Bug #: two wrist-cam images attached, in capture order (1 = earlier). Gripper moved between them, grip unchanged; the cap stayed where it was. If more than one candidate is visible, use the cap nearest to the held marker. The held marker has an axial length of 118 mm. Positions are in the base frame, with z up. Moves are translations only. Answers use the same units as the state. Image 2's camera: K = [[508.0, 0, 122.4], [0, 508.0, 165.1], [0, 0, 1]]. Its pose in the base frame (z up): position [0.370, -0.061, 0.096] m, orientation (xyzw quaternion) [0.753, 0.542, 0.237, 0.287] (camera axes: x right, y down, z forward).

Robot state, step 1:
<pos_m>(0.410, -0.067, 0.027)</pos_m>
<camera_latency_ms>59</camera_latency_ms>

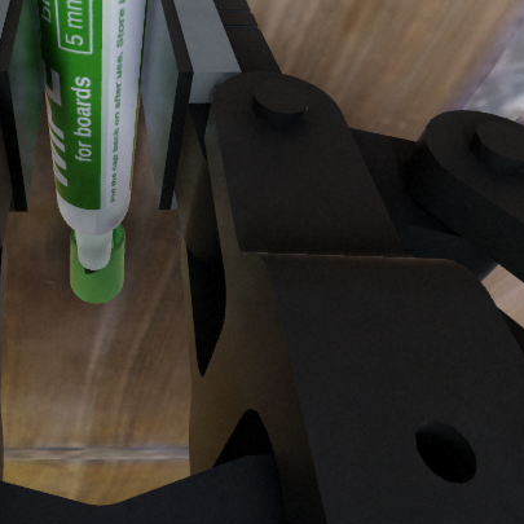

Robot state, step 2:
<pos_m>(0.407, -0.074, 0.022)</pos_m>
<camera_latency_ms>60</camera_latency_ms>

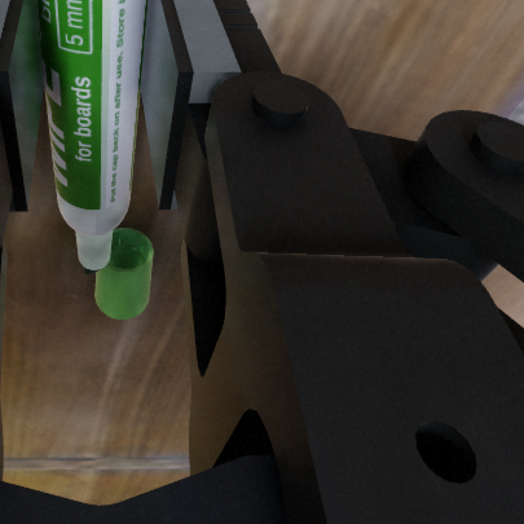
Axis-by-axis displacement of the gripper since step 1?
(-0.003, -0.007, -0.005)
